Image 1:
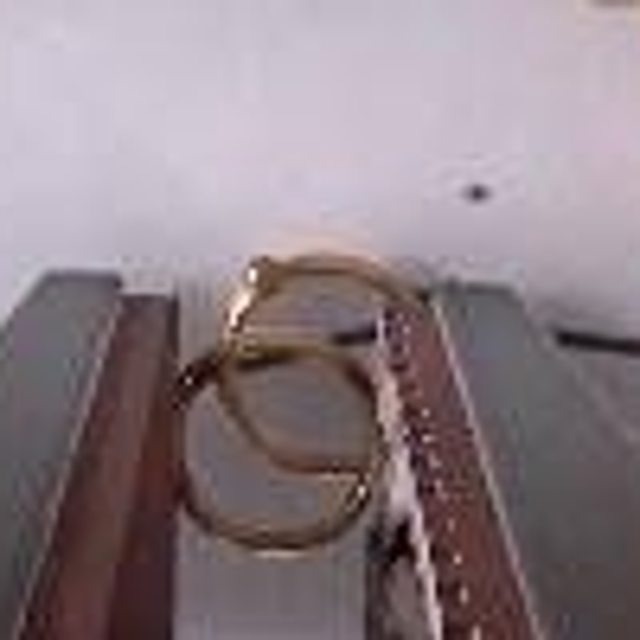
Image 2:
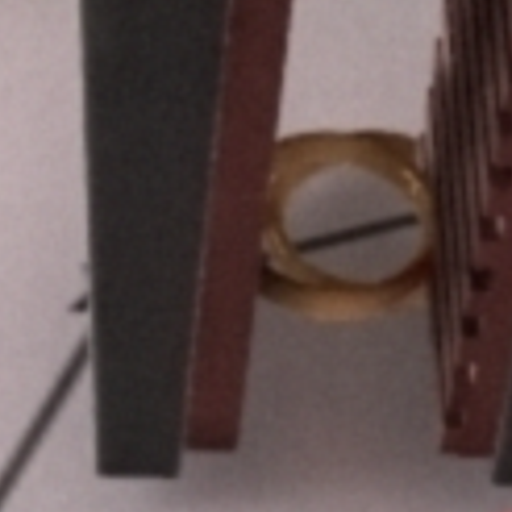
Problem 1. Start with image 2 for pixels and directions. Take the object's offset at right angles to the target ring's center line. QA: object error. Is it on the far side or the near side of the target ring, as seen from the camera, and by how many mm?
Near side, 3.8 mm

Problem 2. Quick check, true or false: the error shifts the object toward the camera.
True

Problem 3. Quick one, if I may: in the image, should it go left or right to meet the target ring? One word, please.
right

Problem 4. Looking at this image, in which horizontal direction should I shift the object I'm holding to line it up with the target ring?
To the right.

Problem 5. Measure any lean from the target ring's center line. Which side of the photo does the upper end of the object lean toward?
The right.
